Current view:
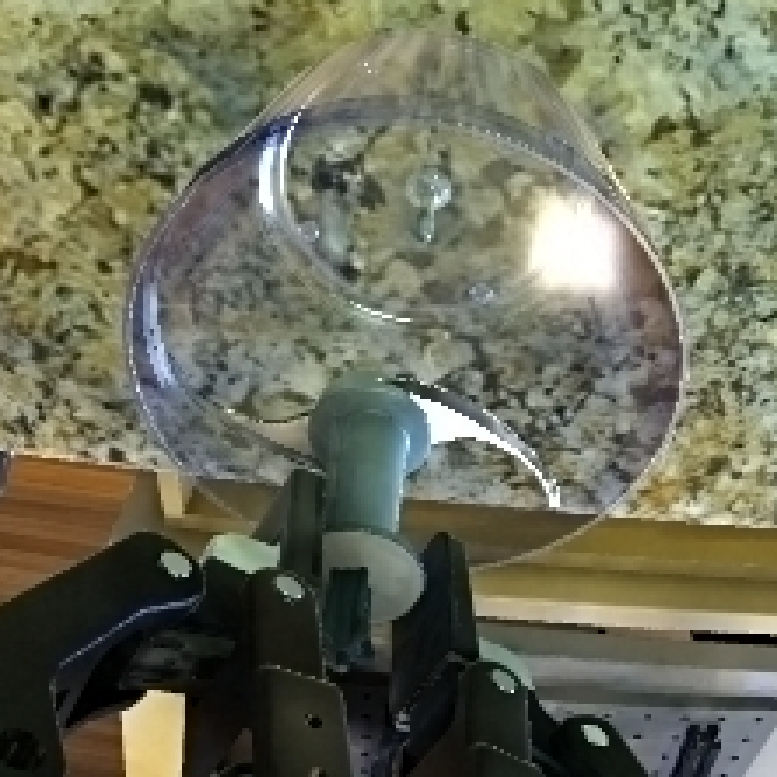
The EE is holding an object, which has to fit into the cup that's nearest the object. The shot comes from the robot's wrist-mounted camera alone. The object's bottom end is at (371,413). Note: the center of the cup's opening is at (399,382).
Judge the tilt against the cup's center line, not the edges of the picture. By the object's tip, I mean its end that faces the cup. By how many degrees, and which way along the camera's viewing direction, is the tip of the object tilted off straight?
6° away from the camera

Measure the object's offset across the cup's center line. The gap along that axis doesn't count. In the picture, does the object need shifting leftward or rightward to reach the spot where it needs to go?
It needs shifting rightward.

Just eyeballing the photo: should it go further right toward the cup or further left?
It should go further right.

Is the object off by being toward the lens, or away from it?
Away from the lens, 9.3 mm.

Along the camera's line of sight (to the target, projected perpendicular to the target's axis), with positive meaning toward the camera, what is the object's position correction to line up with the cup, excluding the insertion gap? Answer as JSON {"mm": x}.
{"mm": 9.3}
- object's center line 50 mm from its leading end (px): (357,557)
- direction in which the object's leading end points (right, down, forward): [0.04, -0.54, 0.84]
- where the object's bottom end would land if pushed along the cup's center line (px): (372,408)
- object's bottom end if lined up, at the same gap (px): (398,387)
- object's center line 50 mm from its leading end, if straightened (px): (342,573)
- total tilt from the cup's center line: 7°
